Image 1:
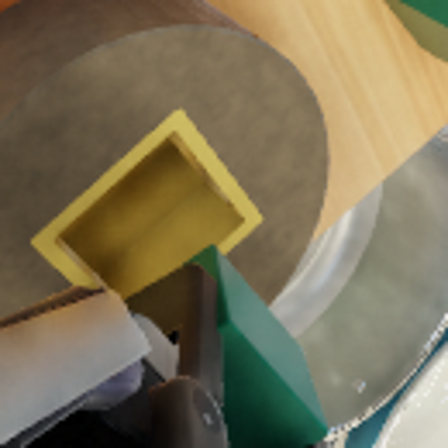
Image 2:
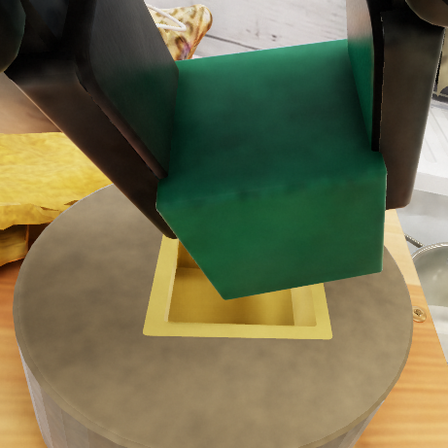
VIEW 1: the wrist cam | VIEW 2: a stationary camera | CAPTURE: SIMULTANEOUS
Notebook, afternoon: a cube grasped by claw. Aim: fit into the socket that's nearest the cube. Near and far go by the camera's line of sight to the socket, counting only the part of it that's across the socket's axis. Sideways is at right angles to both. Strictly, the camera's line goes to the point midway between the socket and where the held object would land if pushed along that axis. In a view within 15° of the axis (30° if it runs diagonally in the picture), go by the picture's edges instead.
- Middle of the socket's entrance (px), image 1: [154, 230]
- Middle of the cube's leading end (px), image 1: [196, 339]
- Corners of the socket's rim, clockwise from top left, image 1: [51, 240], [175, 129], [246, 220], [135, 321]
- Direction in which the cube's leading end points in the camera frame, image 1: [-0.14, -0.30, 0.94]
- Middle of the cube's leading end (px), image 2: [296, 221]
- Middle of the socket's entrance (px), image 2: [244, 269]
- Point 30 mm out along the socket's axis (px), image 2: [268, 166]
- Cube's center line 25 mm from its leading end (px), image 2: [271, 130]
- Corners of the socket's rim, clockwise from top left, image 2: [180, 219], [303, 232], [316, 326], [163, 321]
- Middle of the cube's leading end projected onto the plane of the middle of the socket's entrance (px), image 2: [273, 297]
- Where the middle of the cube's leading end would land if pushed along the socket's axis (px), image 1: [140, 273]

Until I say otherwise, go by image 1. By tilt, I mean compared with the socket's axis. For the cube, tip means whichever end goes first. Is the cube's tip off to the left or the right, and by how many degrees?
The right, 15°

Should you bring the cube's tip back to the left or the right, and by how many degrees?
The left, 15°

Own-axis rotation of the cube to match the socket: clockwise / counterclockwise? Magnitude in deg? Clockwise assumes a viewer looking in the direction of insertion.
Clockwise, 2°

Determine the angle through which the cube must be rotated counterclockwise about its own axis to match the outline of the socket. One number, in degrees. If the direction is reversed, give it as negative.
-2

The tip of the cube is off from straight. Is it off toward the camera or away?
away

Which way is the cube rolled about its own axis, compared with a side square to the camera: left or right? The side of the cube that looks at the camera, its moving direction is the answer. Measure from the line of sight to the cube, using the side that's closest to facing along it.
Left

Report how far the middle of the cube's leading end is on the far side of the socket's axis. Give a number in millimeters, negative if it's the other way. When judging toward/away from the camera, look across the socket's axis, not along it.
7
